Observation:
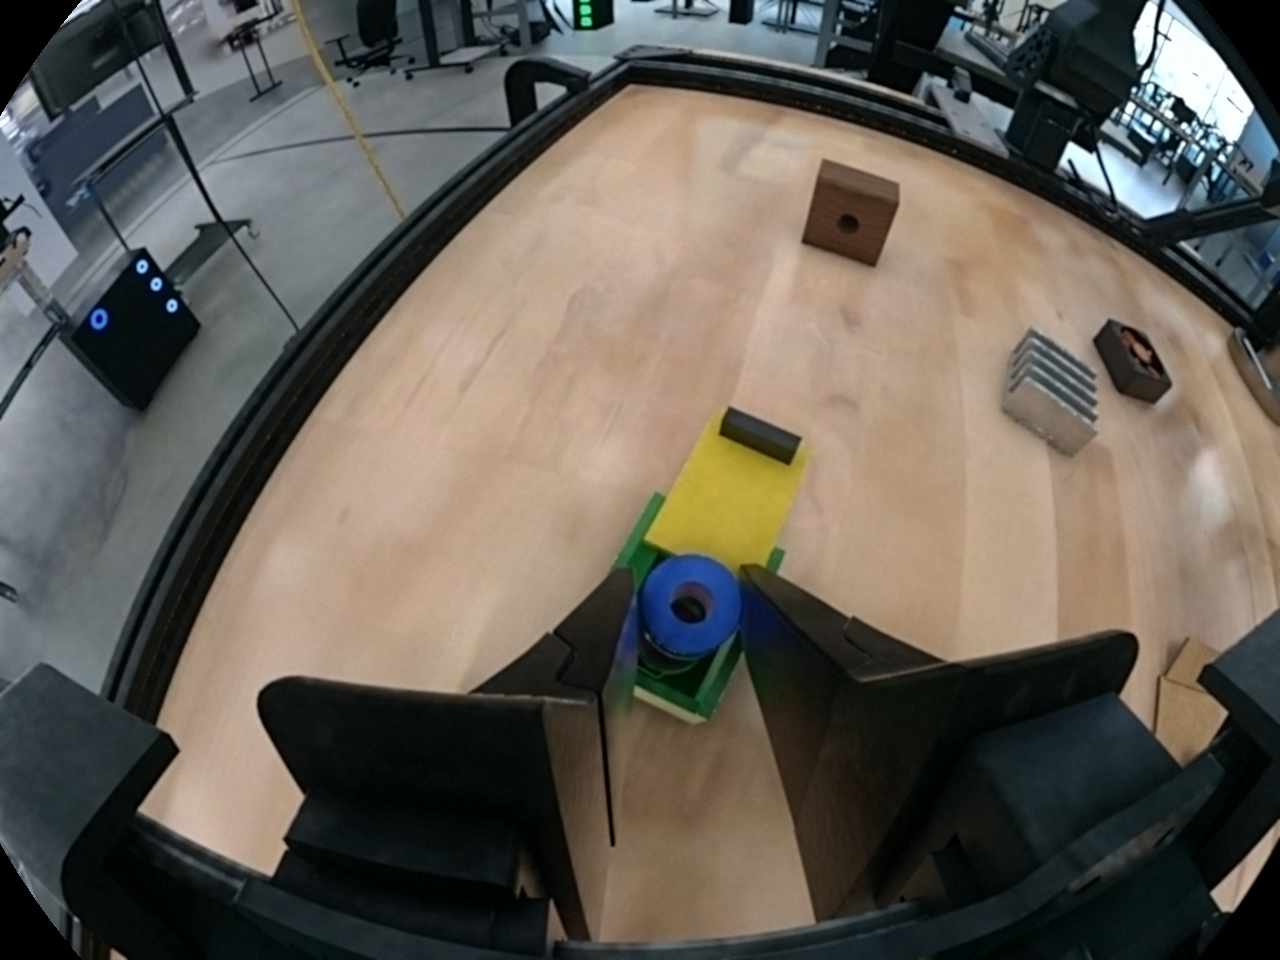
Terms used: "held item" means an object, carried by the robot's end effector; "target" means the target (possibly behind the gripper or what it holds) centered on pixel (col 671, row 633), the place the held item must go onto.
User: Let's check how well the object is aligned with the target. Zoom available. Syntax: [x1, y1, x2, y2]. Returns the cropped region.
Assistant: [620, 570, 780, 730]
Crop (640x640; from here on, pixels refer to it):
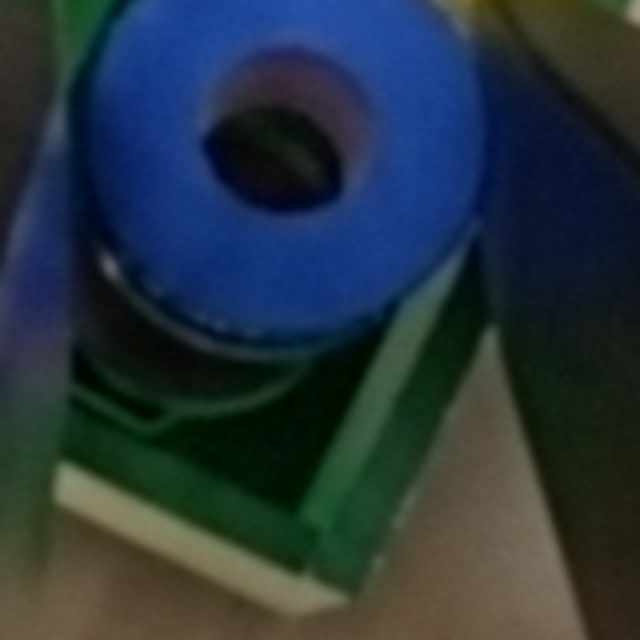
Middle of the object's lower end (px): [267, 178]
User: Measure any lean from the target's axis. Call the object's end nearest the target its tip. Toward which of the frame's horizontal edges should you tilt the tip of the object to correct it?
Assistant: Toward the bottom edge
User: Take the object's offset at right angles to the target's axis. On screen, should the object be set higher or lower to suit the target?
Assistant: lower
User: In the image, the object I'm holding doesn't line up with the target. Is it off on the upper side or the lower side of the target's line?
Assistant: upper
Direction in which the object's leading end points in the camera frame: [0.02, 0.42, 0.91]
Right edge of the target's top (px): [357, 252]
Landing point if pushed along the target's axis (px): [244, 243]
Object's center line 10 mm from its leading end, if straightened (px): [283, 132]
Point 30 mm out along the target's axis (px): [238, 135]
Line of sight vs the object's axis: 10°
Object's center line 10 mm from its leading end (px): [281, 145]
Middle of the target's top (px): [206, 255]
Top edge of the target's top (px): [203, 110]
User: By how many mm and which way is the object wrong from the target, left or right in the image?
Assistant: 2.4 mm right
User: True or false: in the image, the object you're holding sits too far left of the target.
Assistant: False
